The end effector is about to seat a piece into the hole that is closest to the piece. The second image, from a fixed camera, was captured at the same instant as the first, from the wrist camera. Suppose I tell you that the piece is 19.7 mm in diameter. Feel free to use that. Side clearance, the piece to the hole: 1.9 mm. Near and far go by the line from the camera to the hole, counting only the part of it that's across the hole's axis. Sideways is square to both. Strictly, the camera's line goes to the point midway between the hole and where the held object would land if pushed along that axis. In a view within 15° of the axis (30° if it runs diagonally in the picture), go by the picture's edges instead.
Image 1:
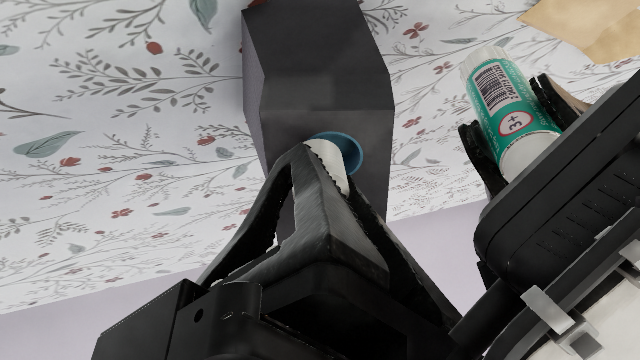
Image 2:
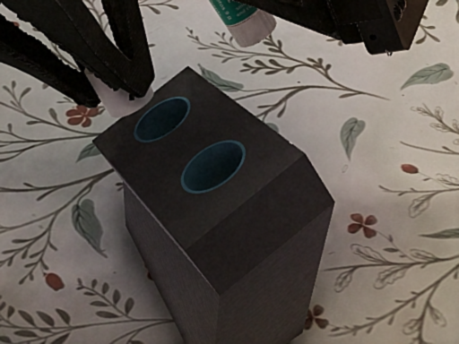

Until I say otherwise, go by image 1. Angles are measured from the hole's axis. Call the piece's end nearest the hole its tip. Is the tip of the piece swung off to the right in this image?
No.
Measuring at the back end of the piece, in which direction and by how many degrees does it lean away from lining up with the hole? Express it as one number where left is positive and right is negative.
-6°
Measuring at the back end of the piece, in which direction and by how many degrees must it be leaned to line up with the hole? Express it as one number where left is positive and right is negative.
+6°
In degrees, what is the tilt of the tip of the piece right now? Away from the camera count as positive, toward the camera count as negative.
+5°
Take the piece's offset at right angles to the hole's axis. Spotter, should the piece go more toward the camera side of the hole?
No
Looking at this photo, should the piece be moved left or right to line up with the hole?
It should be moved right.
